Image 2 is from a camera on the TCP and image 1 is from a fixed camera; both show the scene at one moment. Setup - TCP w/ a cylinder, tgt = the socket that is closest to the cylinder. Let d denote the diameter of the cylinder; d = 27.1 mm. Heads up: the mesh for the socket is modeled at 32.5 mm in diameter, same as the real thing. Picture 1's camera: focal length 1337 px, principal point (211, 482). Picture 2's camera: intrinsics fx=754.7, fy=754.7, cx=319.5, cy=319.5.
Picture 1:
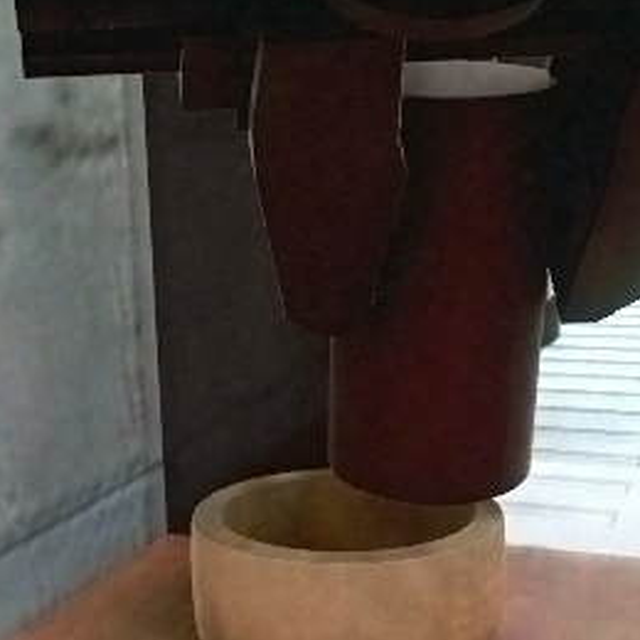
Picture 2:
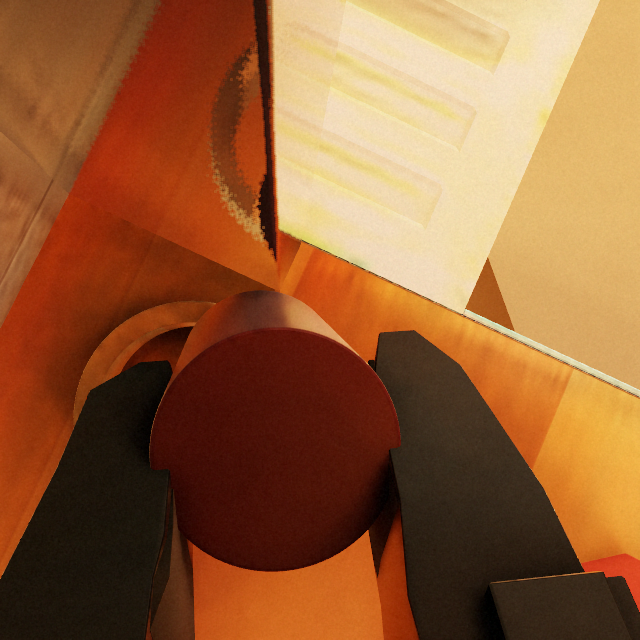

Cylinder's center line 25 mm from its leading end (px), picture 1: (437, 285)
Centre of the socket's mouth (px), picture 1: (346, 509)
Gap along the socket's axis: 3.5 mm
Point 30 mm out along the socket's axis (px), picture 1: (343, 279)
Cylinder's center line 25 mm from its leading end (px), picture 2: (267, 399)
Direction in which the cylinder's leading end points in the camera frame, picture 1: [0.03, 0.90, 0.43]
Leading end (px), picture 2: (260, 368)
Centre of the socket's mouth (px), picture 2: (190, 415)
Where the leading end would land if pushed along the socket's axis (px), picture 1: (428, 487)
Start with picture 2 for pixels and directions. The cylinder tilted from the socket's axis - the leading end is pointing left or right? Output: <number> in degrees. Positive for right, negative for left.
-1
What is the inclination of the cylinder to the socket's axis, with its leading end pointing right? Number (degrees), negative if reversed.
-1
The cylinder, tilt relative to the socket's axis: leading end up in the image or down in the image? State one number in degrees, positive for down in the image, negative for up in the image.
-9
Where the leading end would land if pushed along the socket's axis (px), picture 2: (260, 367)
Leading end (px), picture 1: (428, 462)
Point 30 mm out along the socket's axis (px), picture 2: (176, 432)
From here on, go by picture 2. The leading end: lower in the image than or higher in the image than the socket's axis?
Higher
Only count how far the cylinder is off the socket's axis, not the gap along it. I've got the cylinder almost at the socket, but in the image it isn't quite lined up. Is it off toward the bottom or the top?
top
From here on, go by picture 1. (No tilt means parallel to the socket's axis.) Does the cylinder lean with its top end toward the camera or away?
toward
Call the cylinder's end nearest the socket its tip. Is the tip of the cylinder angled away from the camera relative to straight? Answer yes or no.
yes
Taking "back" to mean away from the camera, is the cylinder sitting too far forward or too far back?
too far back
